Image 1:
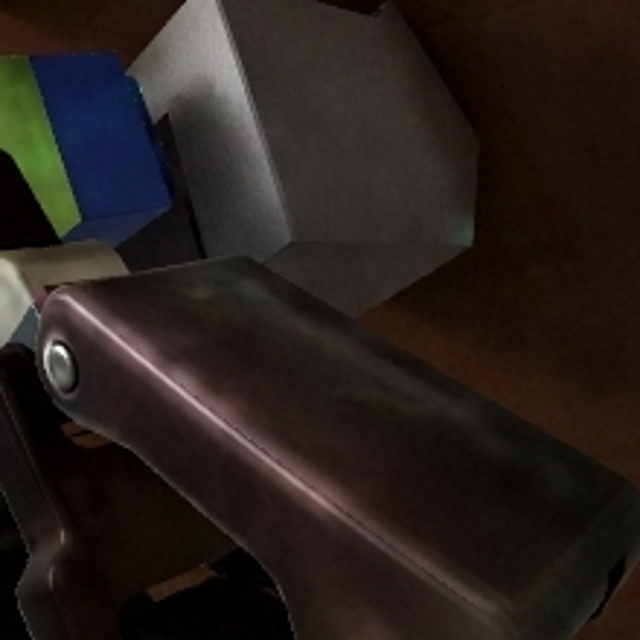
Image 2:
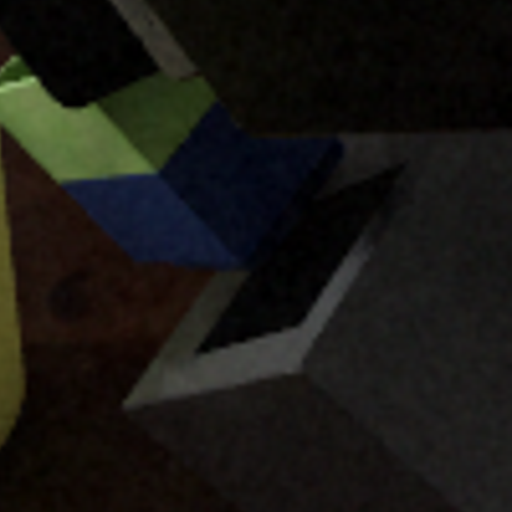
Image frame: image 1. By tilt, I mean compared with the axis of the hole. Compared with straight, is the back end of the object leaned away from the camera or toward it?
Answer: Toward the camera

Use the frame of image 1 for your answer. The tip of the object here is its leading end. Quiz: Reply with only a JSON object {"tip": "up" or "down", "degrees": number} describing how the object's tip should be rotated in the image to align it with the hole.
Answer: {"tip": "down", "degrees": 10.9}

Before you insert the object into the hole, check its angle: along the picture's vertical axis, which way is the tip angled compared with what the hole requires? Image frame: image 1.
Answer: Up

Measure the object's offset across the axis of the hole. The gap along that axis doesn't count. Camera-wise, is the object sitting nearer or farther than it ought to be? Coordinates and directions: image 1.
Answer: nearer

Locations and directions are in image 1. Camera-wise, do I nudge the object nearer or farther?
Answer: farther

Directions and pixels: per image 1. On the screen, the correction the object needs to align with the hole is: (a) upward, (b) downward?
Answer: (b) downward

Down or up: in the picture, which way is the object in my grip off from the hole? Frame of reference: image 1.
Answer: up

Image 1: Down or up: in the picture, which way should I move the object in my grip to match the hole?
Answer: down

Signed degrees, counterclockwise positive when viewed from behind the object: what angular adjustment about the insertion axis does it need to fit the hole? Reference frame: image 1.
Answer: +5.4

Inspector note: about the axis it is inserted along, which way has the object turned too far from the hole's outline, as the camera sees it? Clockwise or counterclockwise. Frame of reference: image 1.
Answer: clockwise

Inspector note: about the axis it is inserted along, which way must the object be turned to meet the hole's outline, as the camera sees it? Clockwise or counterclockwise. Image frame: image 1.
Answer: counterclockwise
